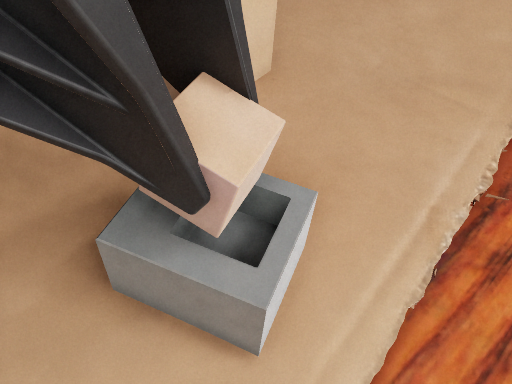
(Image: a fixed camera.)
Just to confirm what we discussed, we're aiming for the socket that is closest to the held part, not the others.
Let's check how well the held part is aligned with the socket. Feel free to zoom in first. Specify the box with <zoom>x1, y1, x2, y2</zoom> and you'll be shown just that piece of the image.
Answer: <zoom>110, 0, 410, 300</zoom>
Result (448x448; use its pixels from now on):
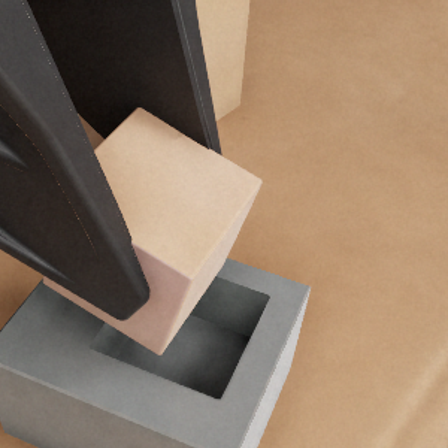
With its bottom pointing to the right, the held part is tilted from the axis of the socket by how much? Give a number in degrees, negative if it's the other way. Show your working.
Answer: Bottom at (137, 273)
20 mm back along its center line: (154, 216)
If it were straight, that would be at (134, 204)
The difference has a component of 20.1 px to the right
At about 5.21 px/mm, that's 20.1 / 5.21 = 3.9 mm
Its rear end leans asin(3.9 / 20) = 11° that way, so its bottom points to the left
Answer: -11
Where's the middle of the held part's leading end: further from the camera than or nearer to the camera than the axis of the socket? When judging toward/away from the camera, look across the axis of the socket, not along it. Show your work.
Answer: Bottom at (137, 273), socket at (183, 320)
Gap along the axis ≈ 6.4 mm
Pushed straight in, it lands at (138, 292)
Its miss has a component of 28.4 px further from the camera
Scale that way ≈ 3.51 px/mm
Offset = 28.4 / 3.51 = 8.1 mm
Answer: Further
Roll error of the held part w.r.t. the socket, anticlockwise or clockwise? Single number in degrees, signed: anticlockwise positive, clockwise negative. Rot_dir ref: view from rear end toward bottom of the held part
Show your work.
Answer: Across its bottom, its midline runs from (81, 239) to (194, 307)
Matched to the socket, that would run from (79, 242) to (196, 304)
So it's rolled about 4° clockwise
Answer: -4
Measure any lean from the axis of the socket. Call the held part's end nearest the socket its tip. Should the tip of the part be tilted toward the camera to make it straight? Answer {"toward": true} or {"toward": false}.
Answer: {"toward": true}
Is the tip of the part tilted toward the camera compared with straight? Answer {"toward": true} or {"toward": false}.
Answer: {"toward": false}
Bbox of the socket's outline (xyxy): [87, 253, 271, 400]
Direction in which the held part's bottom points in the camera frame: [-0.26, 0.53, 0.81]
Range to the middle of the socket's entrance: 14.6 cm
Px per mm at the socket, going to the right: 4.6
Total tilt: 14°
